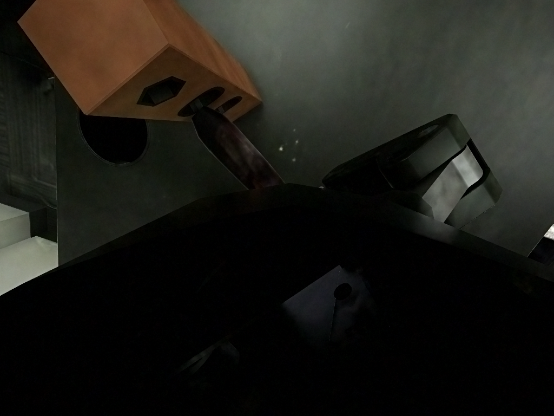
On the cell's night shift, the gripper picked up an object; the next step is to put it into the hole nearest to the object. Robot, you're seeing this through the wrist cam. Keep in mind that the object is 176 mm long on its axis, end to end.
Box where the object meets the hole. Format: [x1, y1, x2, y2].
[150, 50, 330, 230]
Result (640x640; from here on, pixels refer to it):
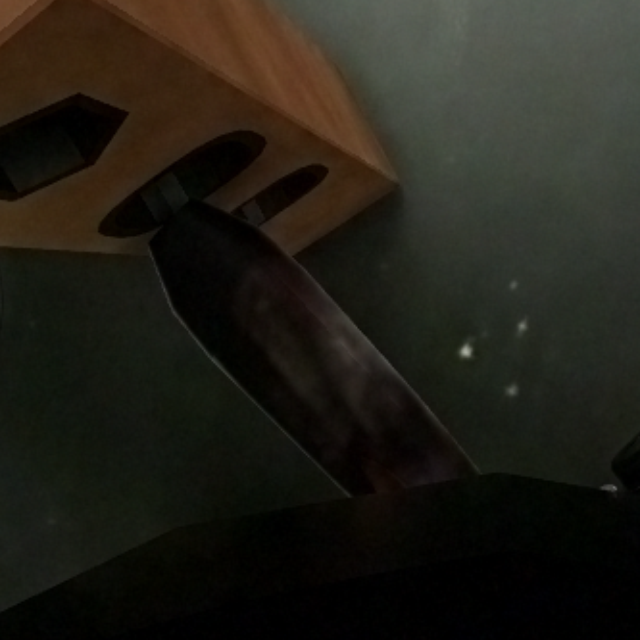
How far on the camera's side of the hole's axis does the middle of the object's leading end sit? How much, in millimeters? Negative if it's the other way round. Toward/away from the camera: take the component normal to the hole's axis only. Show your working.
Leading end at (171, 220), hole at (183, 186)
Gap along the axis ≈ 2.0 mm
Pushed straight in, it lands at (164, 208)
Its miss has a component of 9.2 px away from the camera
Scale that way ≈ 2.01 px/mm
Offset = 9.2 / 2.01 = 4.6 mm
Answer: -4.6
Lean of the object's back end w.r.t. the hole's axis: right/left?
Right
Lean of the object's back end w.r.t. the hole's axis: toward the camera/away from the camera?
Away
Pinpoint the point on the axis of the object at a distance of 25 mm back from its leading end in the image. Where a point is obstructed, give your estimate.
(280, 342)
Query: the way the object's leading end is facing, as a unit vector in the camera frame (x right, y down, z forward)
[-0.62, -0.69, -0.37]
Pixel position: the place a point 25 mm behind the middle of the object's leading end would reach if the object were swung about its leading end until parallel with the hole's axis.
(256, 359)
